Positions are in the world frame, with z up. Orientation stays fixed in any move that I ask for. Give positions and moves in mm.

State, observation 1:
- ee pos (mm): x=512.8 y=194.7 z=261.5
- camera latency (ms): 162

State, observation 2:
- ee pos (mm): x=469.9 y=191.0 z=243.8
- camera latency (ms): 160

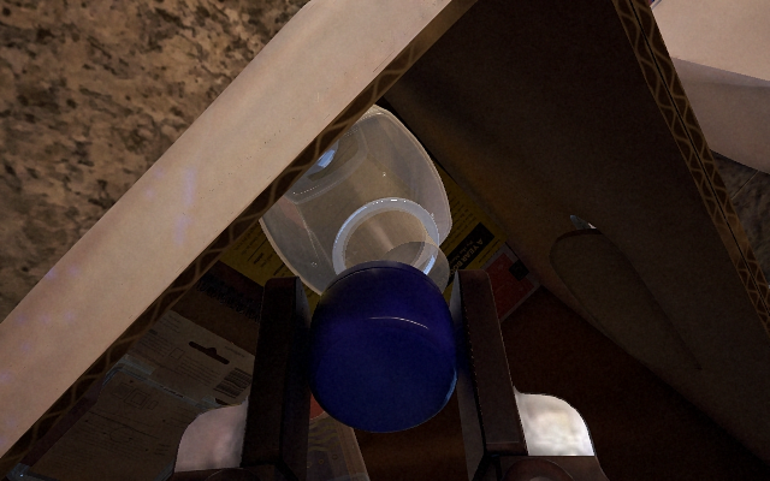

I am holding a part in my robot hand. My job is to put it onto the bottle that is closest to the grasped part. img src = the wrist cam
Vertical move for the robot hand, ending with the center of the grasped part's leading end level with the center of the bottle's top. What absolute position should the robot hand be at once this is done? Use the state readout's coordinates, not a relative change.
x=469.9 y=191.0 z=231.8
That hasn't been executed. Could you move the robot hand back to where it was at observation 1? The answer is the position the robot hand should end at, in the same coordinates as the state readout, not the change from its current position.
x=512.8 y=194.7 z=261.5
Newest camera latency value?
160 ms
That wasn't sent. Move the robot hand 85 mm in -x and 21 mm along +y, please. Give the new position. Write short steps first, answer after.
Now at x=469.9 y=191.0 z=243.8
Move by x=-85.0 y=21.0 z=0.0
x: 469.9 - 85.0 = 384.9
y: 191.0 + 21.0 = 212.0
z: 243.8 + 0.0 = 243.8
=> x=384.9 y=212.0 z=243.8
